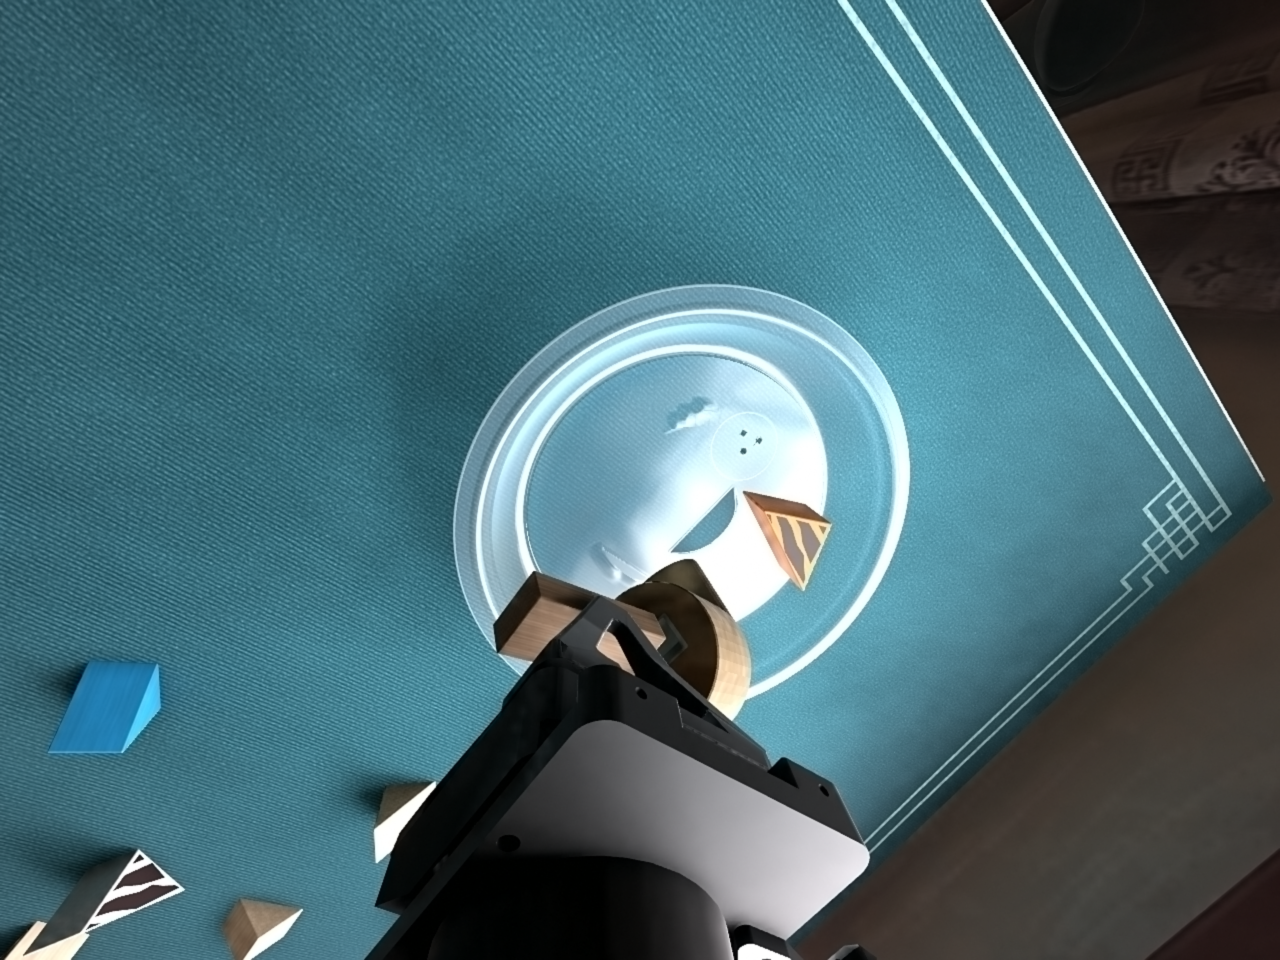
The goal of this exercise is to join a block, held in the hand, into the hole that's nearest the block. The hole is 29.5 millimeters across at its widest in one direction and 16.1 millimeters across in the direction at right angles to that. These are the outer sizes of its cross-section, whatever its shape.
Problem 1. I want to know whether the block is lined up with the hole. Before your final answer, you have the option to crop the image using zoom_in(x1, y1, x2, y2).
zoom_in(490, 470, 750, 730)
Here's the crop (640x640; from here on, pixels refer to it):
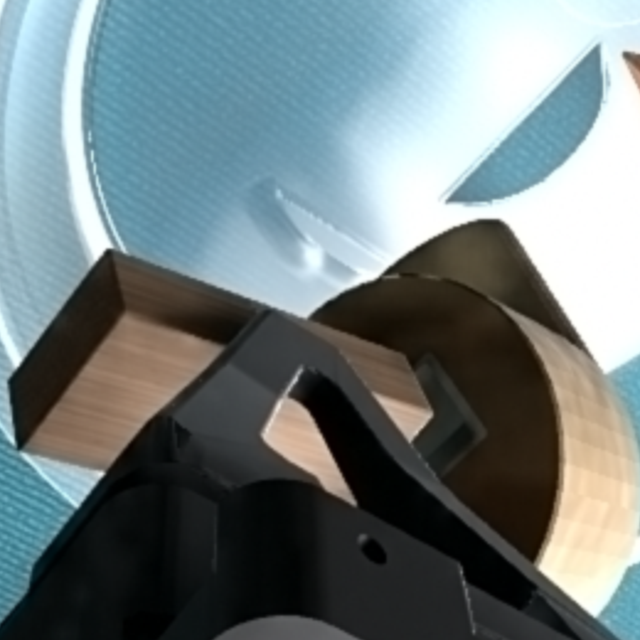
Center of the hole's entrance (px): (389, 456)
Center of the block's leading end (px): (370, 441)
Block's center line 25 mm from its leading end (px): (252, 405)
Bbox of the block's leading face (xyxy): [310, 352, 436, 531]
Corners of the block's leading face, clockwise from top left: (405, 352), (436, 414), (335, 531), (310, 465)
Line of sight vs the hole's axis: 30°
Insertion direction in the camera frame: [0.50, 0.40, 0.77]
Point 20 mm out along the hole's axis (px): (327, 440)
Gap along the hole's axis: 7 mm
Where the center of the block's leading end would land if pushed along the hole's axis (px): (390, 446)
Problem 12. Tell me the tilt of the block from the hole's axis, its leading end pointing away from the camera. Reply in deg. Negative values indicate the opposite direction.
-19
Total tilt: 19°
